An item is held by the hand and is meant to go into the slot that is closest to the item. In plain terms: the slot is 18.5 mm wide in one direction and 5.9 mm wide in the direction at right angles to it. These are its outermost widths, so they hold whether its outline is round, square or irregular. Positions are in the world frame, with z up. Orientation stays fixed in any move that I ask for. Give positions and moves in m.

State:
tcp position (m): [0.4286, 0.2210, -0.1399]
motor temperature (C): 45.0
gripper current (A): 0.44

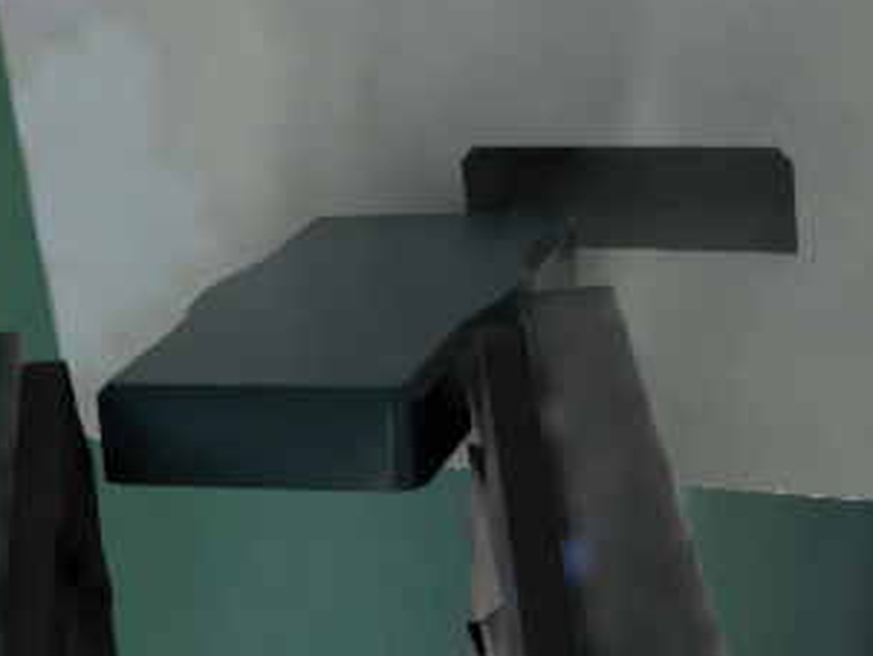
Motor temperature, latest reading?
45.0 C

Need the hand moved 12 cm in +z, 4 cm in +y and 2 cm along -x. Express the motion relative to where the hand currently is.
[-0.0200, 0.0400, 0.1200]
